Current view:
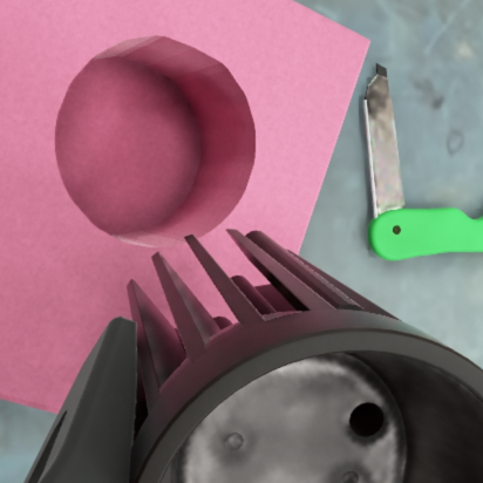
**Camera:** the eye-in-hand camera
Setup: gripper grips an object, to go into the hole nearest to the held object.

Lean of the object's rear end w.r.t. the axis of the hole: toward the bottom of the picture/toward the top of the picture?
down
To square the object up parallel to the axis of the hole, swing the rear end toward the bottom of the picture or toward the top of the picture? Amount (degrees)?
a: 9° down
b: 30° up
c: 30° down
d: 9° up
d
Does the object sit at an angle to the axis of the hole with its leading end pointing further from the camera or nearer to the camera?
further
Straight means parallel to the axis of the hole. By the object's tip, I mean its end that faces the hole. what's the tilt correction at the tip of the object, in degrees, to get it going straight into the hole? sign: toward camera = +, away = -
+10°
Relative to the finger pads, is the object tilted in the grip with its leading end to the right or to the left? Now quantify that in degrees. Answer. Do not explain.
1° right
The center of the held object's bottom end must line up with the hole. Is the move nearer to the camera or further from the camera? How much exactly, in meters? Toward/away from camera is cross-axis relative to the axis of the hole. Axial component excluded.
0.0147 m nearer
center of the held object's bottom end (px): [218, 331]
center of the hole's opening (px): [160, 142]
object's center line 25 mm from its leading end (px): [245, 376]
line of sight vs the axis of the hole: 18°
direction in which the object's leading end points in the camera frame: [-0.15, -0.15, 0.98]
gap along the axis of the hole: 0.0204 m
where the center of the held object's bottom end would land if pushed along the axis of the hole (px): [184, 314]
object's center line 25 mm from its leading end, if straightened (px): [273, 359]
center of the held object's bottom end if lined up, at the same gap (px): [192, 139]
